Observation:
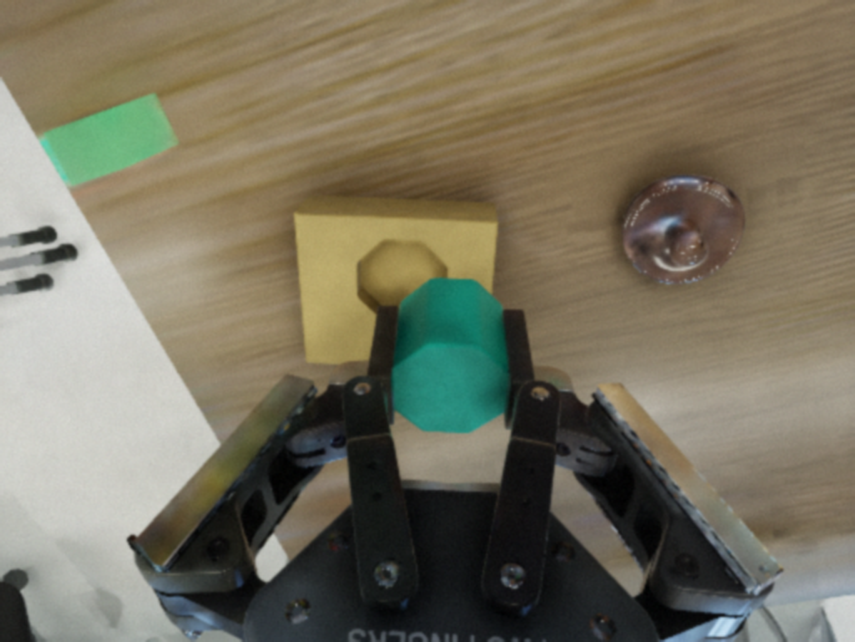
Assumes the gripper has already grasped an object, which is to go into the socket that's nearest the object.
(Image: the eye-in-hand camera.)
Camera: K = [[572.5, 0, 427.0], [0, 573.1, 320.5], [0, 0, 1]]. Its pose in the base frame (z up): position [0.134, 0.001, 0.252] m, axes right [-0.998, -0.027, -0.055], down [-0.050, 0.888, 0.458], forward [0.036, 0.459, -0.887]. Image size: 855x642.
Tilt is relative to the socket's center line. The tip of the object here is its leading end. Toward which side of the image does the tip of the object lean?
Left
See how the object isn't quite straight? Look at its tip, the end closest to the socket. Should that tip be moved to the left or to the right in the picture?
Right
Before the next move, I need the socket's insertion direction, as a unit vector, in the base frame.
[0.00, 0.00, -1.00]
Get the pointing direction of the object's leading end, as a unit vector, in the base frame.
[0.02, -0.11, -0.99]
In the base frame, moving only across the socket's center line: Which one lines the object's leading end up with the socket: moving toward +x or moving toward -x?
+x
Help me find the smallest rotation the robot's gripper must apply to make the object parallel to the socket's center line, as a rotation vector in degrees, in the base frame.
[7, 1, 0]
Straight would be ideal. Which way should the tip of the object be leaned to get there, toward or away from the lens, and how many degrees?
Away from the lens, 6°
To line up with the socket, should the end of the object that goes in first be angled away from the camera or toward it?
away
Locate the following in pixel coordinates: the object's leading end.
(450, 320)
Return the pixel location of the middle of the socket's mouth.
(401, 282)
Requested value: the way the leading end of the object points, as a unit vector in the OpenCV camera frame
[0.04, -0.56, 0.83]
